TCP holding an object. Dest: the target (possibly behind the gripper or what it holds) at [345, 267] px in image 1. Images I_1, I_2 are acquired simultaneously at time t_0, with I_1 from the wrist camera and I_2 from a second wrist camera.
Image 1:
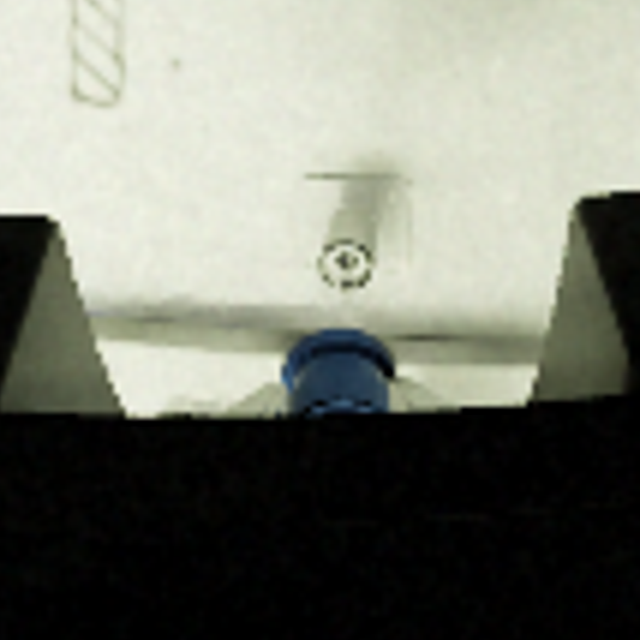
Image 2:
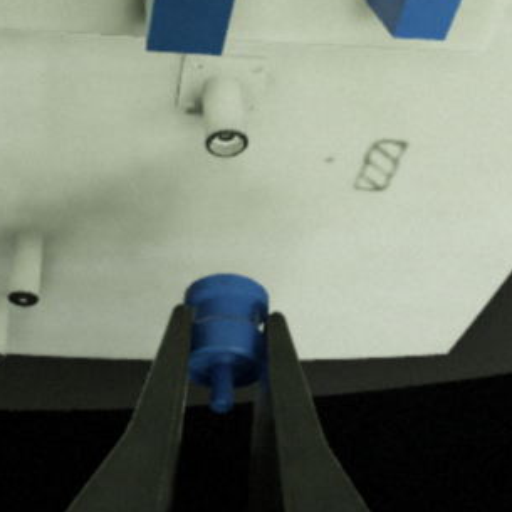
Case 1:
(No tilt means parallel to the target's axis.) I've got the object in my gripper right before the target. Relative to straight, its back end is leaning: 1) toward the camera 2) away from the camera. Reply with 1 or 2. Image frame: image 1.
2

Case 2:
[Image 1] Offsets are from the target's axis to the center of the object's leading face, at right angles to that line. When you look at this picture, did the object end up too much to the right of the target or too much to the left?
right

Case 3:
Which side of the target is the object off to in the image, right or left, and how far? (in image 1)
Right, 2 mm

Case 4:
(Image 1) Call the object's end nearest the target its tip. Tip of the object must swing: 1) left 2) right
2

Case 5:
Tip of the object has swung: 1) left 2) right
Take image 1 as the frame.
1

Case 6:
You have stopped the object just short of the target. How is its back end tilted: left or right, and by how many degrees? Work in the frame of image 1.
Right, 8°
